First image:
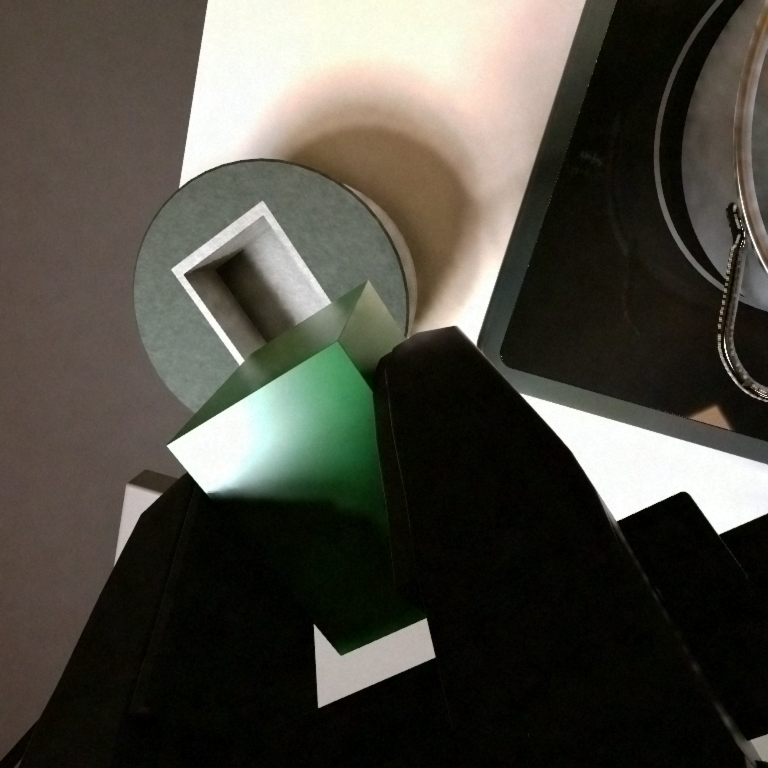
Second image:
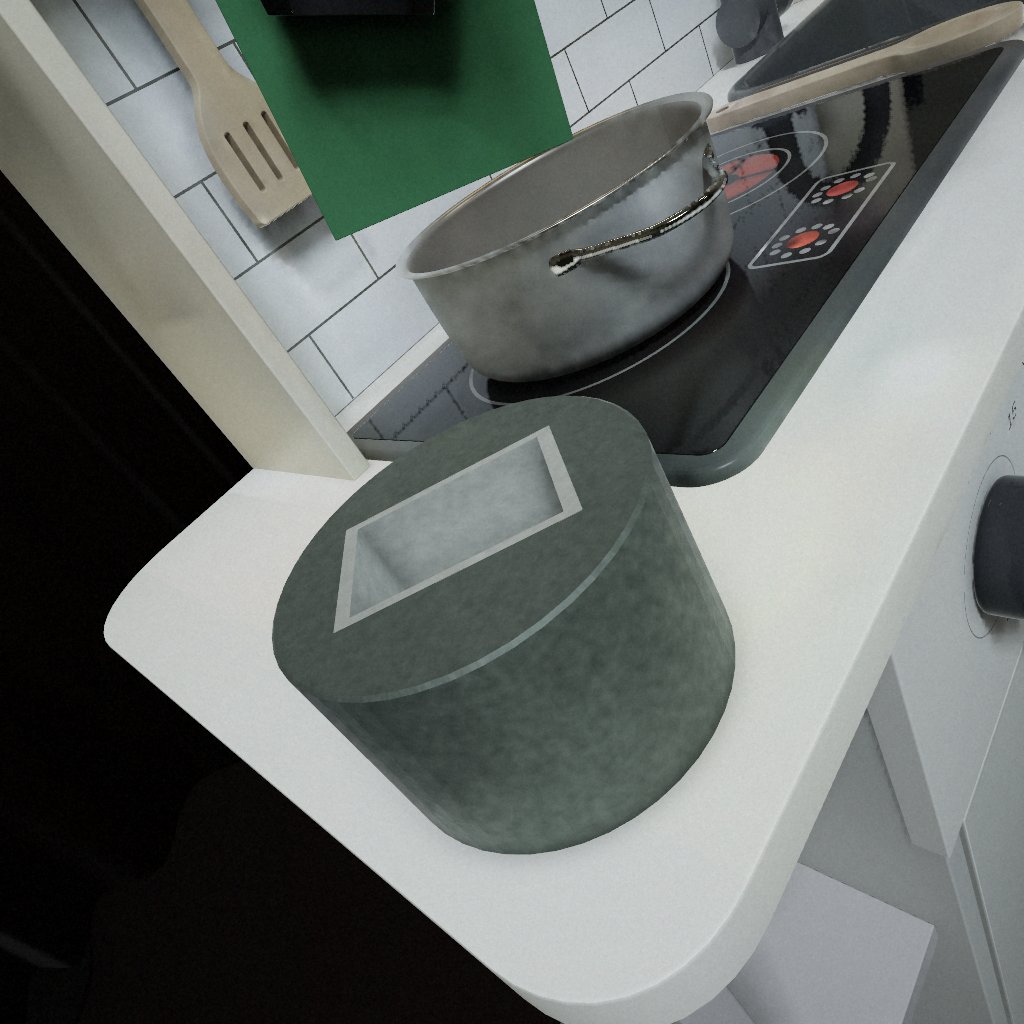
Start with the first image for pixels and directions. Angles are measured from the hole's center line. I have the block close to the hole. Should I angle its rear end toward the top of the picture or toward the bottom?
Top

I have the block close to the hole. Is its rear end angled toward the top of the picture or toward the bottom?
Bottom

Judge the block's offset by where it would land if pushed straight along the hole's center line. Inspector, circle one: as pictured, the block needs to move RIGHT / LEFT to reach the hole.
Left

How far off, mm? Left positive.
-32.6 mm

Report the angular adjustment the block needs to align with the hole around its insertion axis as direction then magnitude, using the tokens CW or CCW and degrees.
CCW 1.5

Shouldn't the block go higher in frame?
Yes

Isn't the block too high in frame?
No

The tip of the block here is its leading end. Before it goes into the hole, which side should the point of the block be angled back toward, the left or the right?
It should be angled back toward the right.

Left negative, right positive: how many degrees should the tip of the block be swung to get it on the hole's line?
1.9°

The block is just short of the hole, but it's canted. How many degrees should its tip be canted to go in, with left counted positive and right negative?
-1.9°
